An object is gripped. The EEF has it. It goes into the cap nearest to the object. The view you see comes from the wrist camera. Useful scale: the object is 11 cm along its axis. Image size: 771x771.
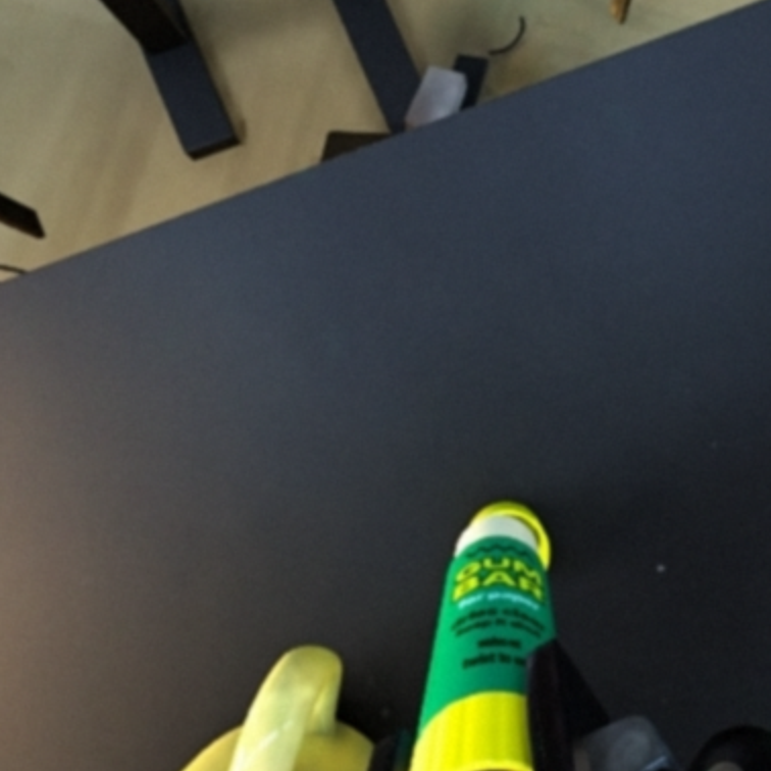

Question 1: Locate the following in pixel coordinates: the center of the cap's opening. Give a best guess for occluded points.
(506, 554)
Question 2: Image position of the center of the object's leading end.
(497, 548)
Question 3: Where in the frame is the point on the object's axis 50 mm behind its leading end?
(496, 632)
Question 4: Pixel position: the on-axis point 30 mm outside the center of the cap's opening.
(507, 572)
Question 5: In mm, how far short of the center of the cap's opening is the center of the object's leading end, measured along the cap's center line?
Unclear from nearly end-on: about 3 to 27 mm. A side view would help.
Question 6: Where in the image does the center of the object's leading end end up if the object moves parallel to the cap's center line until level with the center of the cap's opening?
(497, 543)
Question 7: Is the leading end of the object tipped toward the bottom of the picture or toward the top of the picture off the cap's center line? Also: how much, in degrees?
up, 14°
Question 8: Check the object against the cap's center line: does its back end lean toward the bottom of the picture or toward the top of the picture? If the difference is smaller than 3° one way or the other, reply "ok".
down
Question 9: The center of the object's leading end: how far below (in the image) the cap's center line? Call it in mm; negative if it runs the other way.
-4
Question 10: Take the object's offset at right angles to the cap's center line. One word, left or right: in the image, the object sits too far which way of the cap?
left
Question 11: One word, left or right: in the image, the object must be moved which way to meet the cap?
right
